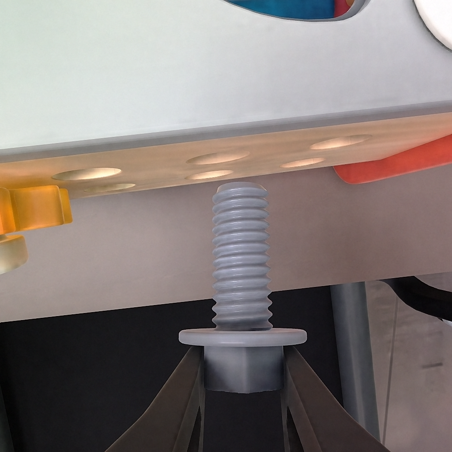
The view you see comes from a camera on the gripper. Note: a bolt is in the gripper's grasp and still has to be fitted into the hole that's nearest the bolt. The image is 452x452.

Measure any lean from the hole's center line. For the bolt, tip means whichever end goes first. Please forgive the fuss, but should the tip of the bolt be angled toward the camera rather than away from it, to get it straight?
Yes
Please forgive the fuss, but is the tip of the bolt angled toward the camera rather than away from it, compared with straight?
No
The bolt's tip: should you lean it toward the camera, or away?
toward
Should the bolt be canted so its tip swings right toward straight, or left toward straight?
Left
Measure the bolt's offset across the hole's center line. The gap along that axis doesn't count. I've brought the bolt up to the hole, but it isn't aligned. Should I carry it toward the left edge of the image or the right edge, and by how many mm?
The left edge, 5.4 mm
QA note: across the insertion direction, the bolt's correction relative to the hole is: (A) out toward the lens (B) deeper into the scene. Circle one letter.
A
